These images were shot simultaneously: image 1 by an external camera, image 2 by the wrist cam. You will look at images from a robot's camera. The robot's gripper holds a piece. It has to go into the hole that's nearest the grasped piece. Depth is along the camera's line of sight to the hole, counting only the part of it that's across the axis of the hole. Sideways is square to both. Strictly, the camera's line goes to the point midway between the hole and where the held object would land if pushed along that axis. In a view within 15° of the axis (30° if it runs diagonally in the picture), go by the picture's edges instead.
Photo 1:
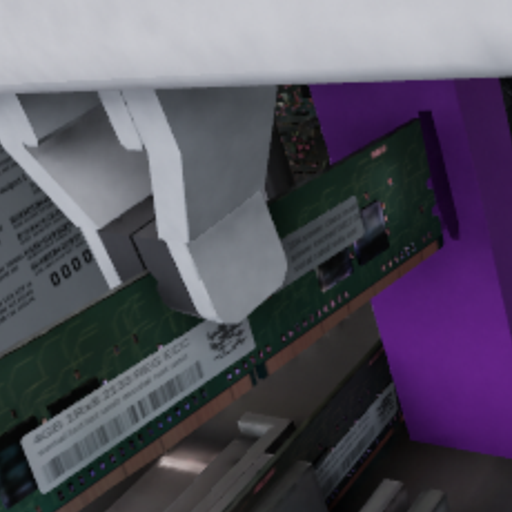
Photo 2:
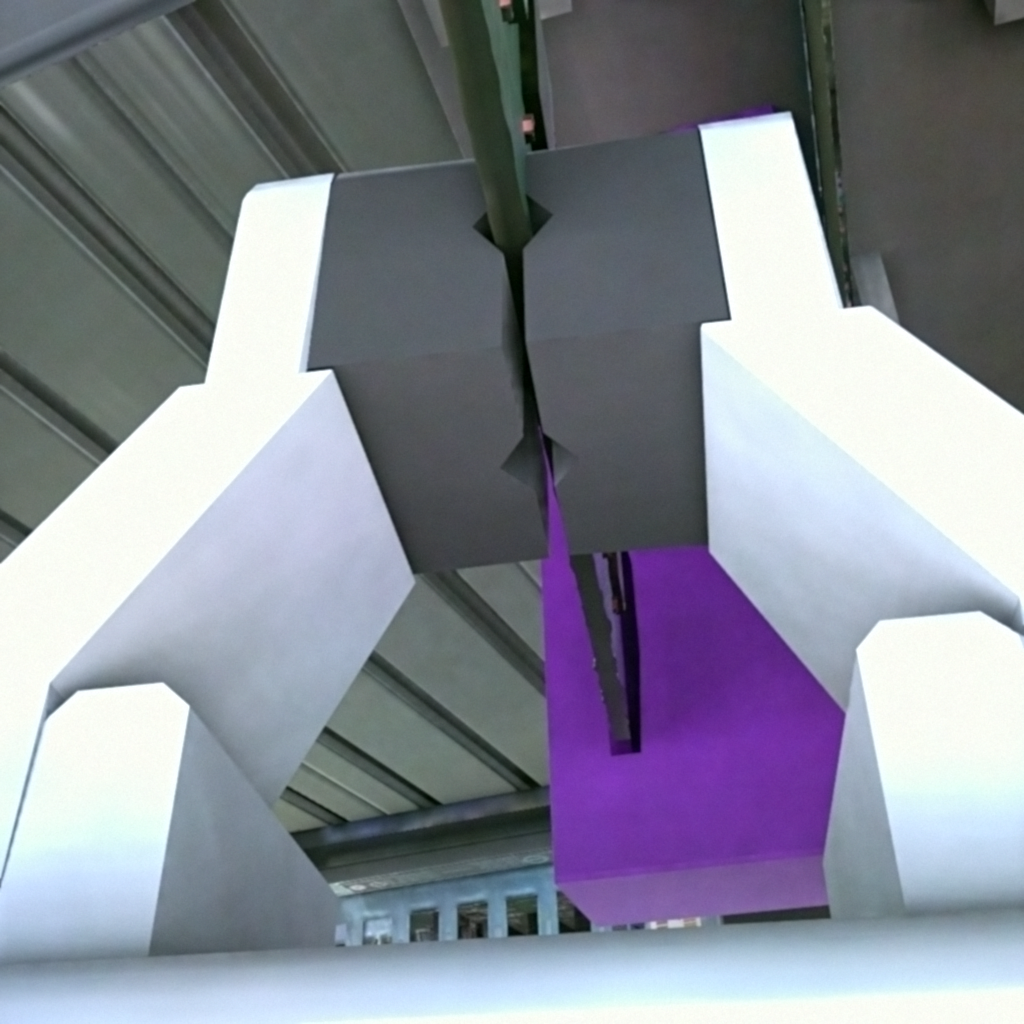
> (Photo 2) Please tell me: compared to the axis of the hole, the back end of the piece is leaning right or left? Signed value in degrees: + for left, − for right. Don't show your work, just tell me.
-6

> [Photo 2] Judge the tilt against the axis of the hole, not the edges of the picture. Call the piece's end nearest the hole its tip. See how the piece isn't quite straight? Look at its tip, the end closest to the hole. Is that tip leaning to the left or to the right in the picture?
Left

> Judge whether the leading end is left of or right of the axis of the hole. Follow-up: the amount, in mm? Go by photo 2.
0.0 mm

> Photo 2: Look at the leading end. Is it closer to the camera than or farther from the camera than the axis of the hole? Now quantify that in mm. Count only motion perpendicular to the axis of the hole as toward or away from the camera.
Closer, 0.4 mm

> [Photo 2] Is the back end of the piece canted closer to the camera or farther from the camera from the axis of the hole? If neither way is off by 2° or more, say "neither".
Closer

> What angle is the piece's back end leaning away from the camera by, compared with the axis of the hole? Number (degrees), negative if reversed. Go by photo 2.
-6

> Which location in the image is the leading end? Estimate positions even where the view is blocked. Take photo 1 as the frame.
[429, 183]

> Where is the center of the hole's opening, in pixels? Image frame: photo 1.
[439, 176]

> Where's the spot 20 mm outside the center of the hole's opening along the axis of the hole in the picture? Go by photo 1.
[396, 216]

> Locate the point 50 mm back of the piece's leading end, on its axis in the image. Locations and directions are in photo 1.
[277, 281]

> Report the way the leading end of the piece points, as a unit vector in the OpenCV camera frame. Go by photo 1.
[0.68, -0.41, 0.60]

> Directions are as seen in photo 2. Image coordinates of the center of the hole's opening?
[617, 621]

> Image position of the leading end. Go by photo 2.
[611, 608]

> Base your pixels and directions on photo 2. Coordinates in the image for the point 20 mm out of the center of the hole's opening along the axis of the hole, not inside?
[575, 534]

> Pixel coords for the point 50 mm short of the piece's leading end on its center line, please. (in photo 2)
[560, 333]

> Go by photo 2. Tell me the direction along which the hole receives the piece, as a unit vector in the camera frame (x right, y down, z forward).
[0.29, 0.52, 0.81]

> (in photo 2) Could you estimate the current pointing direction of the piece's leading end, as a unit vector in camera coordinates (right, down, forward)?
[0.15, 0.49, 0.86]

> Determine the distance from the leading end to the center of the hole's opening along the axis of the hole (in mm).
4.1 mm

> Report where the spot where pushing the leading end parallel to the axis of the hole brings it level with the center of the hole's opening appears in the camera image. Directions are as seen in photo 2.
[619, 623]

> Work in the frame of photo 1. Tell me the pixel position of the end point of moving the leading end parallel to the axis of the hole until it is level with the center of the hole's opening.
[438, 175]
